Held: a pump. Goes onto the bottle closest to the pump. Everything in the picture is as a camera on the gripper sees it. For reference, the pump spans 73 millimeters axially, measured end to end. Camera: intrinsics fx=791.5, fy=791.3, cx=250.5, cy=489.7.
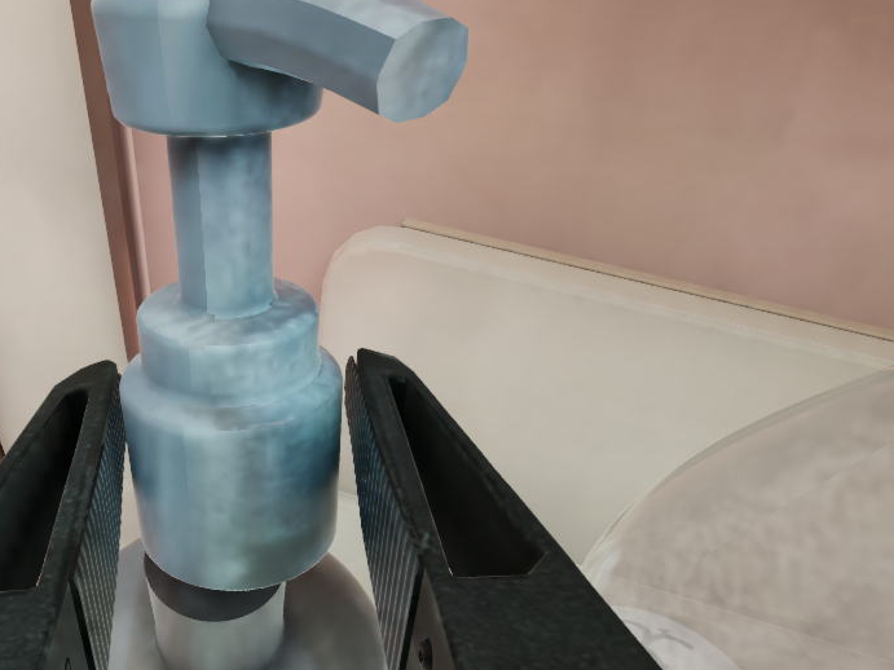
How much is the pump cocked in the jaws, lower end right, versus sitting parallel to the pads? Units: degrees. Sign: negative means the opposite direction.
0

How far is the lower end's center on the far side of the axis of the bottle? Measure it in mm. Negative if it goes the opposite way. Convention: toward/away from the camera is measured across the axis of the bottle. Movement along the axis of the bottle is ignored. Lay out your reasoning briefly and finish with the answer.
Lower end at (238, 525), bottle at (215, 556)
Gap along the axis ≈ 11.6 mm
Pushed straight on, it lands at (238, 564)
Its miss has a component of 8.5 px toward the camera
Scale that way ≈ 5.27 px/mm
Offset = 8.5 / 5.27 = 1.6 mm
Answer: -1.6

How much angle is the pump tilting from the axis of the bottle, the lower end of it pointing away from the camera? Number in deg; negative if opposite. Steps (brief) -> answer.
If it were straight, the pump would be seen about 33° from end-on
It's seen about 51° from end-on
Its rear end leans 51 - 33 = 18° away from the camera, so its lower end points toward the camera
Answer: -18

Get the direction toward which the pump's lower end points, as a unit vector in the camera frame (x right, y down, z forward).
[0.03, 0.80, 0.60]

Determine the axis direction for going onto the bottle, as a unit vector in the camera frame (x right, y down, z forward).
[-0.01, 0.58, 0.81]

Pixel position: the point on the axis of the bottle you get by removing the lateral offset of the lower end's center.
(213, 517)
